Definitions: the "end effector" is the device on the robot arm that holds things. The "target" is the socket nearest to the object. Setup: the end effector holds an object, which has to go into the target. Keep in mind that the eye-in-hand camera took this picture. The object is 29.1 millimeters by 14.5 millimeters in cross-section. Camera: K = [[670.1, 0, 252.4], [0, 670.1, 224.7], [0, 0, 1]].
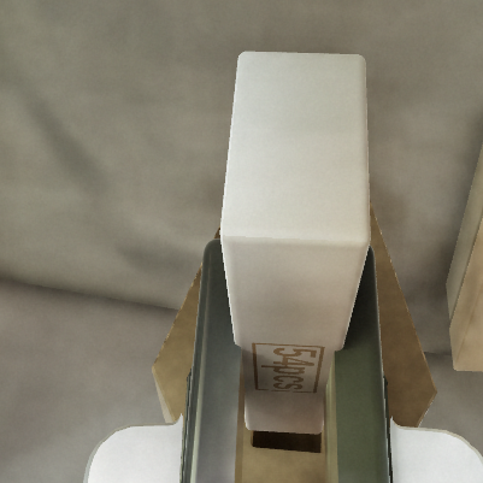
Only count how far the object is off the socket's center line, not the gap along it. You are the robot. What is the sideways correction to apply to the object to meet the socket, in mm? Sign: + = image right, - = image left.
+1.8 mm
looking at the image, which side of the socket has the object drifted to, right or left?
left
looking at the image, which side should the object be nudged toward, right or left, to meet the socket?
right
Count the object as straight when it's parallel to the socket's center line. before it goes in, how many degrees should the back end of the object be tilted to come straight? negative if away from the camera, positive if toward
-8°
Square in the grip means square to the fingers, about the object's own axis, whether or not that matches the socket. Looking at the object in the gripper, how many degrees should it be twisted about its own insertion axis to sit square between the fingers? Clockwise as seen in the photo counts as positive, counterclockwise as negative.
-2°
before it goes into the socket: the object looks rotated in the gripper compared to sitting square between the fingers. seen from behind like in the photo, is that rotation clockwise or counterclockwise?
clockwise
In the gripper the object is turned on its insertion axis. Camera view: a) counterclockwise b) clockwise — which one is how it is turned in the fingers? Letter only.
b
